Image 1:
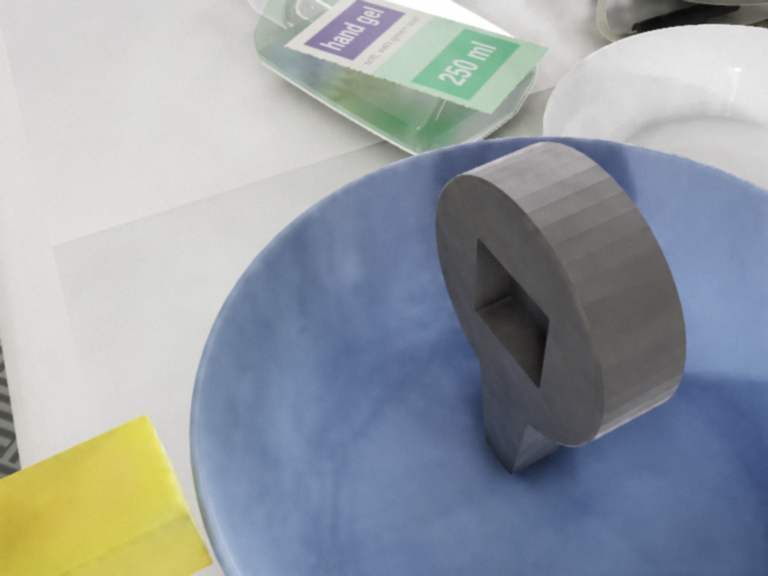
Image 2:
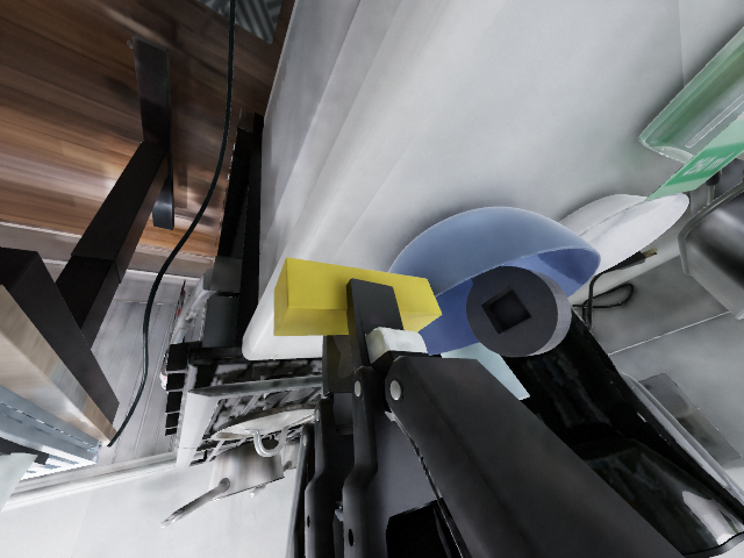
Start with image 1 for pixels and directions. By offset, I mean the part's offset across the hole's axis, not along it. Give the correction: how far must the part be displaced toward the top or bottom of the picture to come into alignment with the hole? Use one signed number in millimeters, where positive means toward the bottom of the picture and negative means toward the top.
-4 mm
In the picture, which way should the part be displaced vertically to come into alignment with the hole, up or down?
Up
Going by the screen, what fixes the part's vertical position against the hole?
Bring it higher
